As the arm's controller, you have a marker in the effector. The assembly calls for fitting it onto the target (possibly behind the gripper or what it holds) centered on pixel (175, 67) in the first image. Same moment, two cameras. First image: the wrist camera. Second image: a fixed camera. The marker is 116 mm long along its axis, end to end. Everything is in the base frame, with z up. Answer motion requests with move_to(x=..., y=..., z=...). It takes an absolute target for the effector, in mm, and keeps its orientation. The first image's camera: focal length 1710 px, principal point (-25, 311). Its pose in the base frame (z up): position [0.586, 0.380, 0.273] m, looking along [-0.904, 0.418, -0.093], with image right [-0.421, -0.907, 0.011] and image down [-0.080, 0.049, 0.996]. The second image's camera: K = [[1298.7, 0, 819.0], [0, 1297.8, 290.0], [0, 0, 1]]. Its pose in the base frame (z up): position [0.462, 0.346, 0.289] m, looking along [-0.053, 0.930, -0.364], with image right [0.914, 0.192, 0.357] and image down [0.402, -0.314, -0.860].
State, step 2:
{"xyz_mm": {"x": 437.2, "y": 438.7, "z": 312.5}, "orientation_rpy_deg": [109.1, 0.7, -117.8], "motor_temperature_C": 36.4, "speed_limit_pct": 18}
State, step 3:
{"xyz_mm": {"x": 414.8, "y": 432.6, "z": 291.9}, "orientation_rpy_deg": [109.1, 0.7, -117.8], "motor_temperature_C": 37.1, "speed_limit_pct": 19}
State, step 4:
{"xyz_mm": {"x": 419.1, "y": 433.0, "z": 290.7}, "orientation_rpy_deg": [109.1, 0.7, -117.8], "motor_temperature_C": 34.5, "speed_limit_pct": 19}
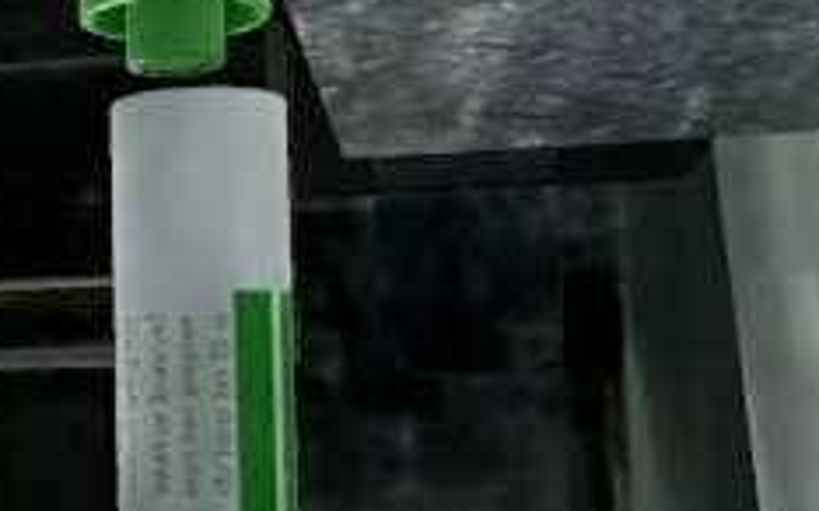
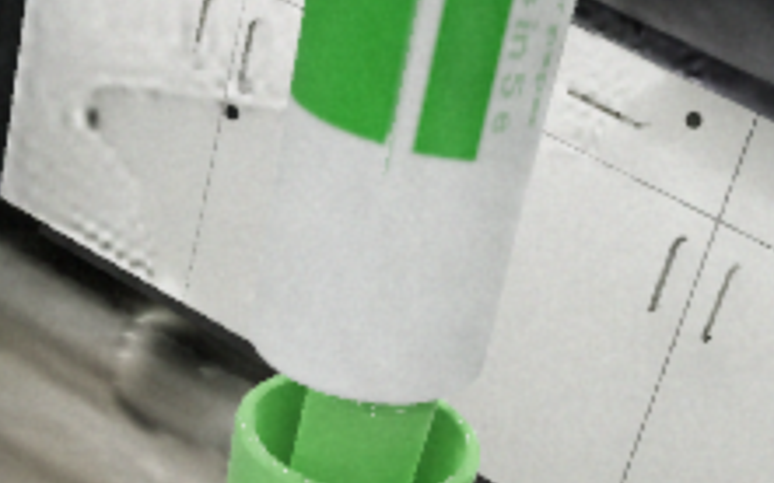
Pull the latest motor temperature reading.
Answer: 34.5 C

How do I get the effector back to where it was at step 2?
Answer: move_to(x=437.2, y=438.7, z=312.5)

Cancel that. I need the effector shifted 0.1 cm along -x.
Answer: move_to(x=418.1, y=433.0, z=290.7)
